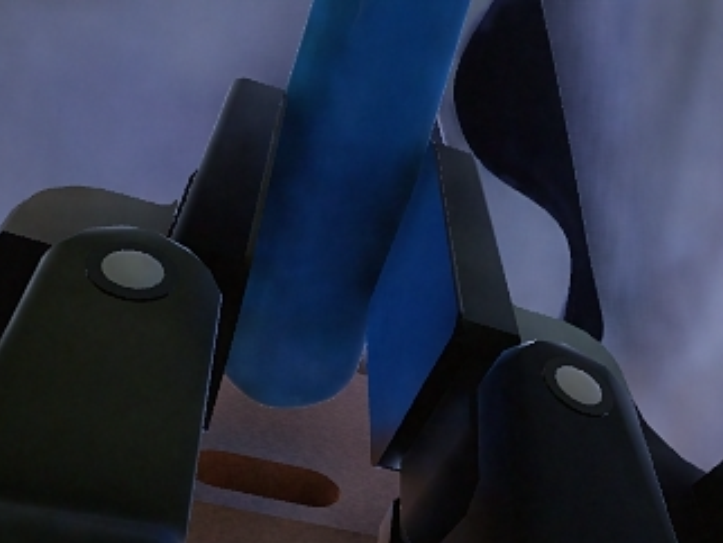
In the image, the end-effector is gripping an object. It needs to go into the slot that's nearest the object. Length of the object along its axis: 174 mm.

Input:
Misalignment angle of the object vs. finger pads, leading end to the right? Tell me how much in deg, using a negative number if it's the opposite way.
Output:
2
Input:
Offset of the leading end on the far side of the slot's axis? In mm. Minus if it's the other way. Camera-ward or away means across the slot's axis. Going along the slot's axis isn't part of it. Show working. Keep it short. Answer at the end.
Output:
Leading end at [269, 402], slot at [263, 477]
Gap along the axis ≈ 5.8 mm
Pushed straight in, it lands at [262, 430]
Its miss has a component of 45.1 px further from the camera
Scale that way ≈ 3.2 px/mm
Offset = 45.1 / 3.2 = 14.1 mm
Final answer: 14.1
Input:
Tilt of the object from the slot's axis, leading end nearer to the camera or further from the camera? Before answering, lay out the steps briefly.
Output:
If it were straight, the object would be seen about 63° from end-on
It's seen about 47° from end-on
Its back end leans 63 - 47 = 16° nearer to the camera, so its leading end points further from the camera
Final answer: Further
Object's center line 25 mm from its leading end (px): [306, 279]
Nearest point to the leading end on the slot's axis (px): [272, 447]
